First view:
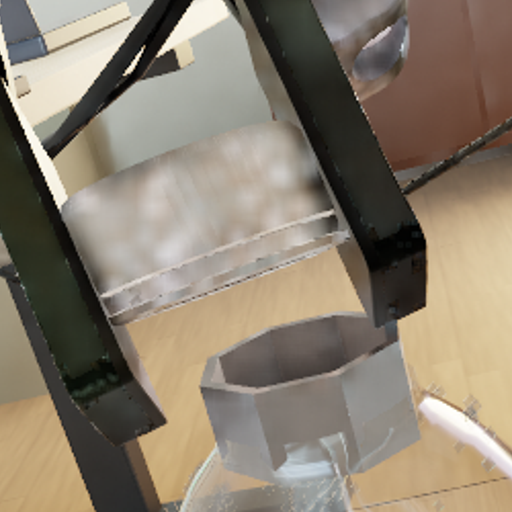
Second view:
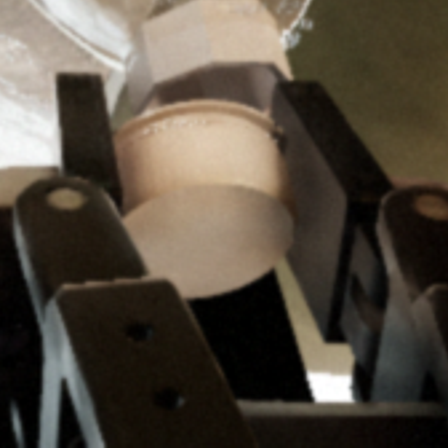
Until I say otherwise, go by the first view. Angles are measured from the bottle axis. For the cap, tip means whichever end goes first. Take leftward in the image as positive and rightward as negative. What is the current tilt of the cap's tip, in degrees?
-5°
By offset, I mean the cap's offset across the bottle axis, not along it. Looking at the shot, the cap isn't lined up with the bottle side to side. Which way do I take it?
Right
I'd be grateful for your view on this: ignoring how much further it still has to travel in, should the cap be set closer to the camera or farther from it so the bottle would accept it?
farther
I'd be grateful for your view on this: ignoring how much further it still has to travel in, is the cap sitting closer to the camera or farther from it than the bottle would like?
closer
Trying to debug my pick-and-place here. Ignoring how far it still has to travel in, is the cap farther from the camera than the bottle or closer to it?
Closer
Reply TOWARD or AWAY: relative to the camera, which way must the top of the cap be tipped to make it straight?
TOWARD
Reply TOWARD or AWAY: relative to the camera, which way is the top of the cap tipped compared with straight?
AWAY
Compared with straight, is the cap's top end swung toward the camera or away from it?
The top end is swung away from the camera.
